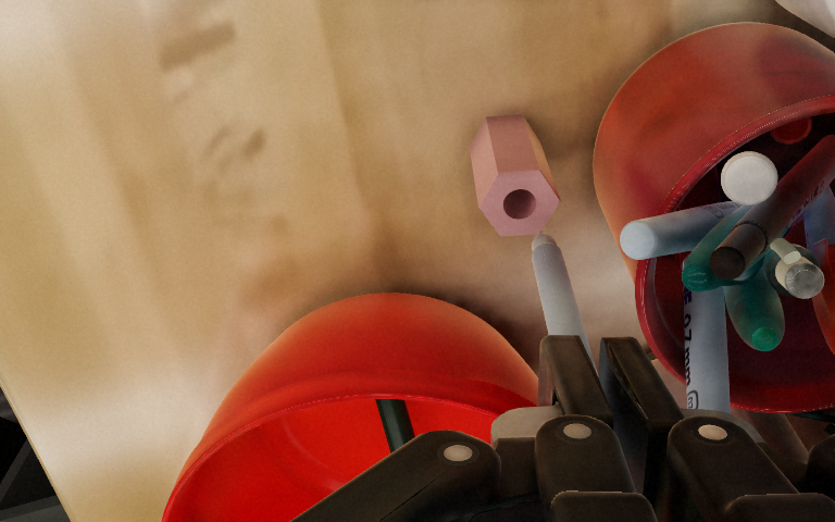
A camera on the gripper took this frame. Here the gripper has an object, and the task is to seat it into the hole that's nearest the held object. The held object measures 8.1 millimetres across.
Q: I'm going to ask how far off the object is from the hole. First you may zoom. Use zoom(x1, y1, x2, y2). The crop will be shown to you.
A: zoom(470, 150, 600, 280)
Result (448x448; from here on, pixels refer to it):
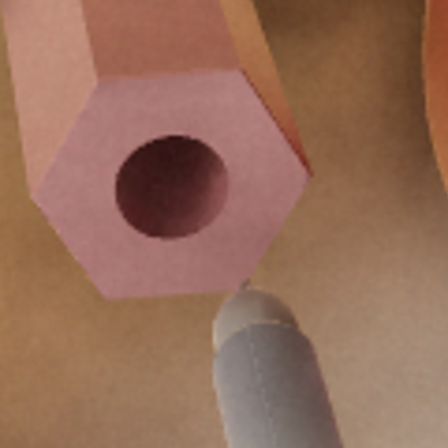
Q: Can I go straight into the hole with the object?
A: No. Move the object 3.6 mm left and 8.0 mm towards the camera. Then push it straight in.
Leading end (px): (242,281)
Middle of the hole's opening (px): (171,187)
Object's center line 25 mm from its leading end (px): (284,442)
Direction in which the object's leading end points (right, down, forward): [0.01, -0.50, 0.87]
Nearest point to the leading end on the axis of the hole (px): (176,208)
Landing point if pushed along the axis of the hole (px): (236,260)
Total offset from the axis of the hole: 8.7 mm
